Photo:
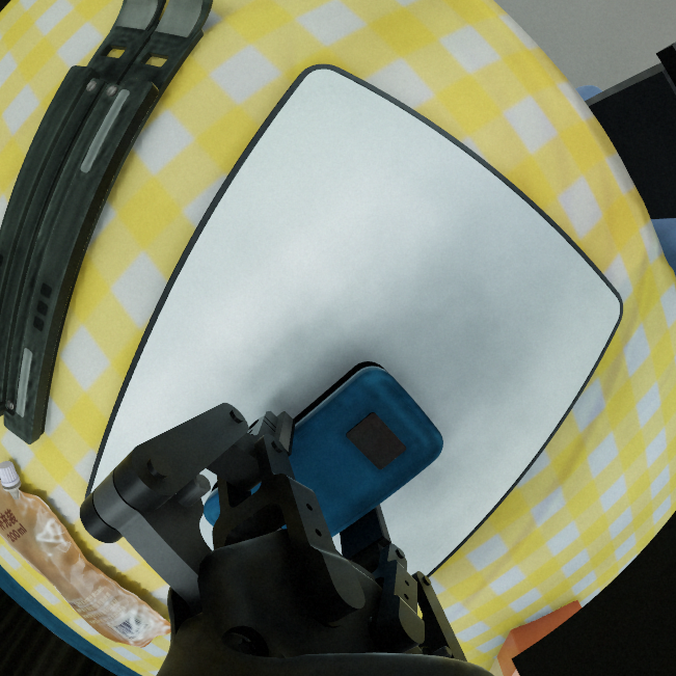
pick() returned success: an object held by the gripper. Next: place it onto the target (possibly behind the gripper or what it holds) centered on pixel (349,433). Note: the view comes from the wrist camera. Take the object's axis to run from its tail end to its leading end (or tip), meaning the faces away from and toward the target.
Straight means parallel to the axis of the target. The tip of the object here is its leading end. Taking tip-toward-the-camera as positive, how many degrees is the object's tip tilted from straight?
-4 degrees

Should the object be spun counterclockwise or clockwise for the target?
Counterclockwise

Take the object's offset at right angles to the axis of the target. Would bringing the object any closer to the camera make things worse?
No

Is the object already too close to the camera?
No

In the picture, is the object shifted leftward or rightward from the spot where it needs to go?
It's shifted leftward.
